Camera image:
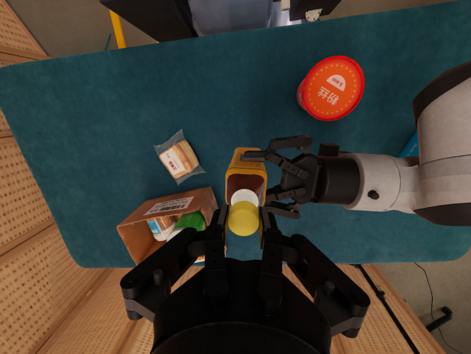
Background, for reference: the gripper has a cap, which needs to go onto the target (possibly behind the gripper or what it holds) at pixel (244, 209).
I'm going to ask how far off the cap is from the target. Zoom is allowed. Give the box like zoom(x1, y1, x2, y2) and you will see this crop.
zoom(180, 170, 280, 270)
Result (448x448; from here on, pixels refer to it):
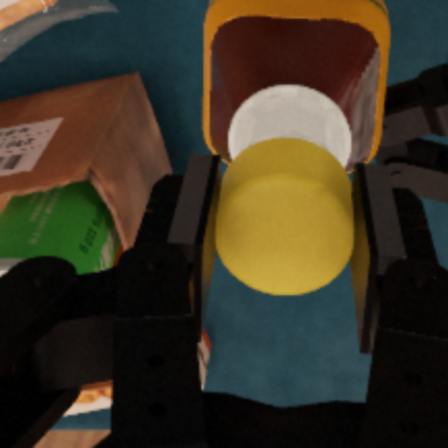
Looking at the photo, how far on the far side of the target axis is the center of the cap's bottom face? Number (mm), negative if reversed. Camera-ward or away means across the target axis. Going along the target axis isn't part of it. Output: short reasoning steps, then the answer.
Leading end at (286, 196), target at (287, 175)
Gap along the axis ≈ 13.2 mm
Pushed straight on, it lands at (287, 168)
Its miss has a component of 7.3 px closer to the camera
Scale that way ≈ 3.56 px/mm
Offset = 7.3 / 3.56 = 2.1 mm
Answer: -2.1
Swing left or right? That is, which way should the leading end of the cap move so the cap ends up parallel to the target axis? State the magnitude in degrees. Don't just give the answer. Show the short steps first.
Leading end at (286, 196)
10 mm back along its center line: (284, 220)
If it were straight, that would be at (284, 220)
The difference has a component of 0.0 px right
At about 4.5 px/mm, that's 0.0 / 4.5 = 0.0 mm
Its back end leans asin(0.0 / 10) = 0° that way
Answer: 0°
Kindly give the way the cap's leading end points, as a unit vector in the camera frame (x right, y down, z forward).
[0.07, -0.35, 0.93]
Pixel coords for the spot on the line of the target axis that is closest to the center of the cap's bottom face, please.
(285, 203)
